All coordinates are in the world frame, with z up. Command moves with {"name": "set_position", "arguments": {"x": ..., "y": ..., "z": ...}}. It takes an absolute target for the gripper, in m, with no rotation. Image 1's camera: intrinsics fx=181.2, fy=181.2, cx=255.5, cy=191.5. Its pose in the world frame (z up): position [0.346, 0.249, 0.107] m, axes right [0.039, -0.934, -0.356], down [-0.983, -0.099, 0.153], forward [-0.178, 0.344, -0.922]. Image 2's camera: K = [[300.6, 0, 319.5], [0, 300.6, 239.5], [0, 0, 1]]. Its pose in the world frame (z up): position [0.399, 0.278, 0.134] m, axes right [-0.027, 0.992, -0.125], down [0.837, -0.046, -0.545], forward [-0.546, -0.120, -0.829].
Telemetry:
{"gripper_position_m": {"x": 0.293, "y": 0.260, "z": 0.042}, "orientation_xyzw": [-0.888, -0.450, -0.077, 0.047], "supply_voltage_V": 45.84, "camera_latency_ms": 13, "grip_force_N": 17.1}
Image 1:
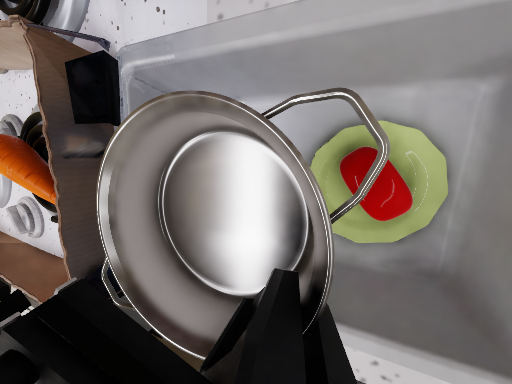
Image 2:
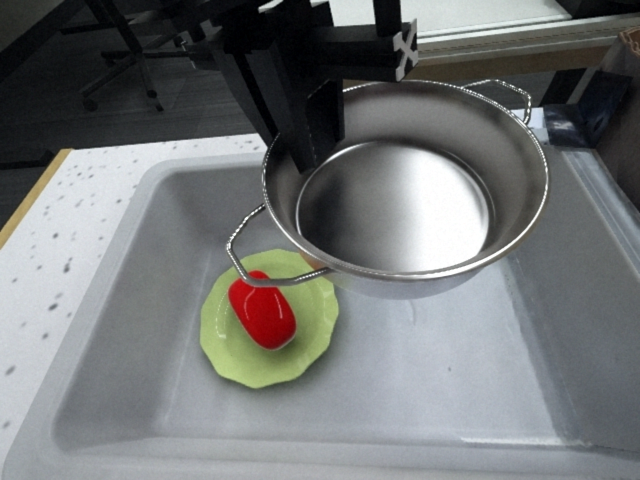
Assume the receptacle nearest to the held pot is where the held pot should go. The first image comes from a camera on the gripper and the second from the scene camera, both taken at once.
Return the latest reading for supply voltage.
45.84 V
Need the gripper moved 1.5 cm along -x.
{"name": "set_position", "arguments": {"x": 0.278, "y": 0.260, "z": 0.042}}
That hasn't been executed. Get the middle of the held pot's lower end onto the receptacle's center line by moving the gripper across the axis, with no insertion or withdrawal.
{"name": "set_position", "arguments": {"x": 0.305, "y": 0.240, "z": 0.042}}
